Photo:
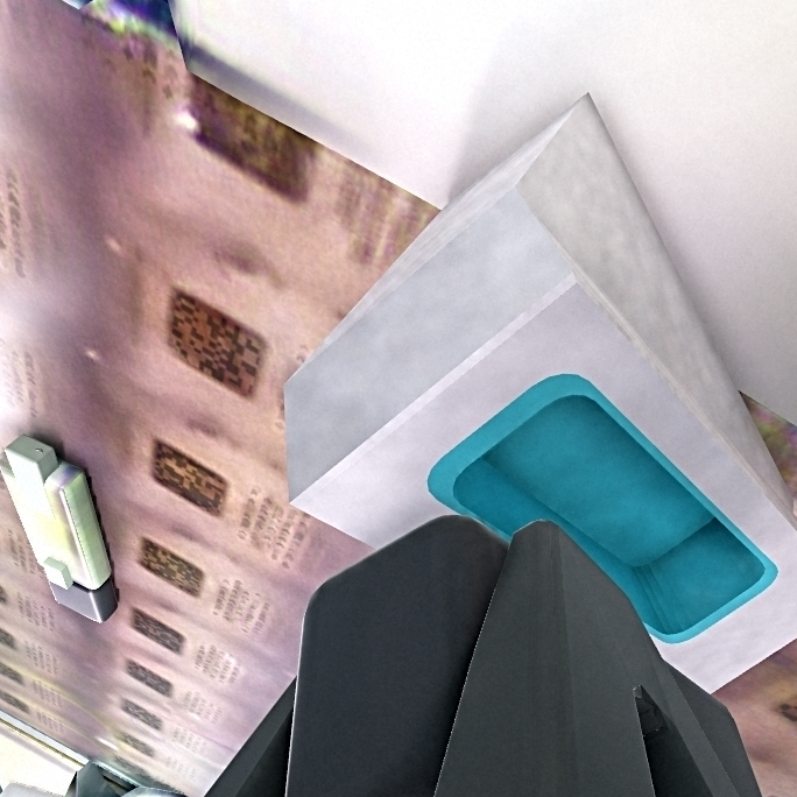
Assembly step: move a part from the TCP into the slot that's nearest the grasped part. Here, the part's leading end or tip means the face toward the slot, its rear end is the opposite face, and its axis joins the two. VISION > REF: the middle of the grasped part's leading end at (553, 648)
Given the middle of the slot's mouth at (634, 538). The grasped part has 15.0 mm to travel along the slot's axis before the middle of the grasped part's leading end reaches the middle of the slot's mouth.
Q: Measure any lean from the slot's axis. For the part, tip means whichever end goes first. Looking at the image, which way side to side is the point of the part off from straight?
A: Right
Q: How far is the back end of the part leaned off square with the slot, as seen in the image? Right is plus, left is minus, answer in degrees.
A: -9°
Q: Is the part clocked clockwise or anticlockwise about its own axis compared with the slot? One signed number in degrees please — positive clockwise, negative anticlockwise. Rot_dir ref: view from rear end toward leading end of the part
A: 2
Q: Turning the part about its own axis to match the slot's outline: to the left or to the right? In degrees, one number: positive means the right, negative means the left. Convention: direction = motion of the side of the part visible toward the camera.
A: -2
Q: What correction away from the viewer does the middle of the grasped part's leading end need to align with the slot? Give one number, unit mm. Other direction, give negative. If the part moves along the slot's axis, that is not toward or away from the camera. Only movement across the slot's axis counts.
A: 10
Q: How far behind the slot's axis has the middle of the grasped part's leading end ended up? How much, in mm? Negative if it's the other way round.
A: -10
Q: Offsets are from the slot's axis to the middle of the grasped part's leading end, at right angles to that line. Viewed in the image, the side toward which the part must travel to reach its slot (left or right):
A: Right
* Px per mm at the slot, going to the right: 7.5
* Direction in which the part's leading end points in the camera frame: [-0.14, -0.63, 0.76]
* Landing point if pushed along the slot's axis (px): (514, 539)
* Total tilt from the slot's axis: 9°
